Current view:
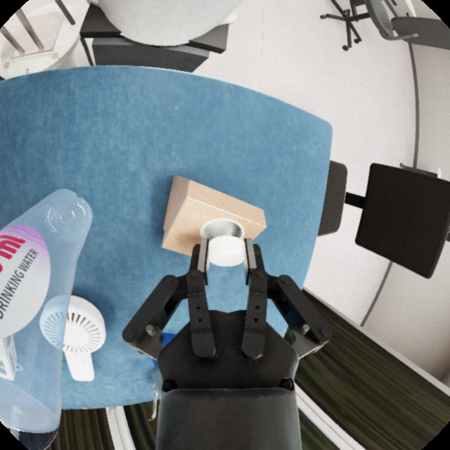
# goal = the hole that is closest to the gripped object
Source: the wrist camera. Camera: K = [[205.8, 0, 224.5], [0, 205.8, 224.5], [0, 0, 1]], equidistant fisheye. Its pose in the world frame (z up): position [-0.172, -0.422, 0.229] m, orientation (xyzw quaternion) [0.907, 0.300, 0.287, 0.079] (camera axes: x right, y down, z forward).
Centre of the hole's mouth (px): (222, 233)
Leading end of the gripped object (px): (226, 244)
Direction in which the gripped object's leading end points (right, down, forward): [0.01, -0.82, 0.57]
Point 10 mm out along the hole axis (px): (222, 242)
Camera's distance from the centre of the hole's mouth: 19.7 cm
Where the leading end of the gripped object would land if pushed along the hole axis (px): (226, 231)

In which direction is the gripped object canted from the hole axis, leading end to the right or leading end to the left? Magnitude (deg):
Right, 1 degree

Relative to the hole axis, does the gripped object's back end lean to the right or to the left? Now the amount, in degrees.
Left, 1 degree

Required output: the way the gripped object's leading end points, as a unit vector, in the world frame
[-0.08, 0.69, -0.72]

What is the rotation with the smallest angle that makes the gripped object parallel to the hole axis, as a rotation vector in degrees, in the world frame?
[-6, -4, -3]

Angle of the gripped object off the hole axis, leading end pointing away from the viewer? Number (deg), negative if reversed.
-7

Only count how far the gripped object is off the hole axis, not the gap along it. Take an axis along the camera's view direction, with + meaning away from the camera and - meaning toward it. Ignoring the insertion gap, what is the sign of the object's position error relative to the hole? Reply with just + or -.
-

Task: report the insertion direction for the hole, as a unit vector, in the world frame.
[0.00, 0.62, -0.79]
